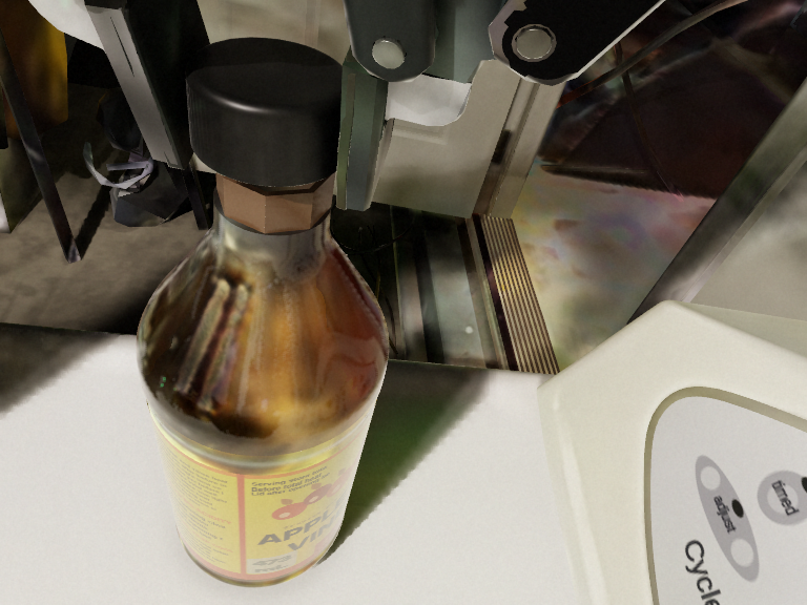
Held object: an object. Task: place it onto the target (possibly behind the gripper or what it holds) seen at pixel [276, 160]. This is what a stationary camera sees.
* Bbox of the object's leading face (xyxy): [190, 105, 347, 188]
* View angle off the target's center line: 56 degrees
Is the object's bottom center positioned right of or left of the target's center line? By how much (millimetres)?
Left, 1.0 mm
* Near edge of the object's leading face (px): (269, 188)
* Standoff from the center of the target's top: 5.6 mm
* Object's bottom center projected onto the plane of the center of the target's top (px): (270, 166)
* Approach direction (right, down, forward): [-0.19, 0.67, 0.71]
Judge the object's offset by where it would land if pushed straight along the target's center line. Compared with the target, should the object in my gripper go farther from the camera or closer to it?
It should go farther from the camera.
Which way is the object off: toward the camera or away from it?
Toward the camera, 2.4 mm.
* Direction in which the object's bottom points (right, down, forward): [-0.18, 0.69, 0.70]
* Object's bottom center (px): (271, 143)
